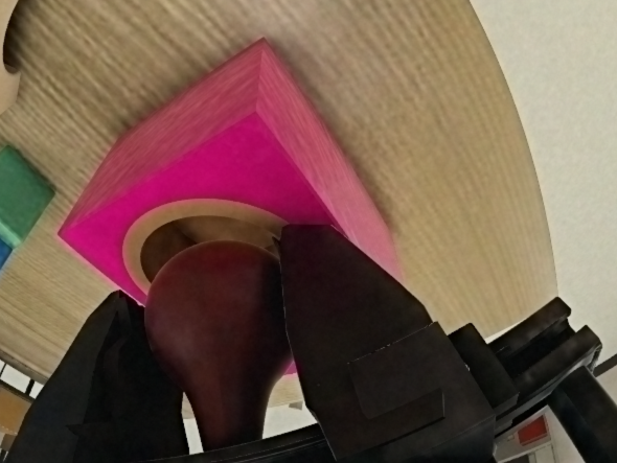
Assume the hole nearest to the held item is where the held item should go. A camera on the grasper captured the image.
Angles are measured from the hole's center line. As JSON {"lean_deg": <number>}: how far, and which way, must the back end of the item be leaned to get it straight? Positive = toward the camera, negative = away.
{"lean_deg": -12}
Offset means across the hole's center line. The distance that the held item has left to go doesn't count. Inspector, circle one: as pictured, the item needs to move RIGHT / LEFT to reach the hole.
Left
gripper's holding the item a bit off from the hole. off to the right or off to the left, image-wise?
to the right
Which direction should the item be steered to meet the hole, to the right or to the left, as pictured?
It should be steered to the left.
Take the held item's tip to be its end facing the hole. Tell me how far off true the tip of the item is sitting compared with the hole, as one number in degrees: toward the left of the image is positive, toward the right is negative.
8°
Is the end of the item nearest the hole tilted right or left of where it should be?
left
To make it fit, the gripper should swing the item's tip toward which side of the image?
Right
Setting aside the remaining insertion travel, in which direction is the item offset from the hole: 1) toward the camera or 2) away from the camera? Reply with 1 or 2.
1
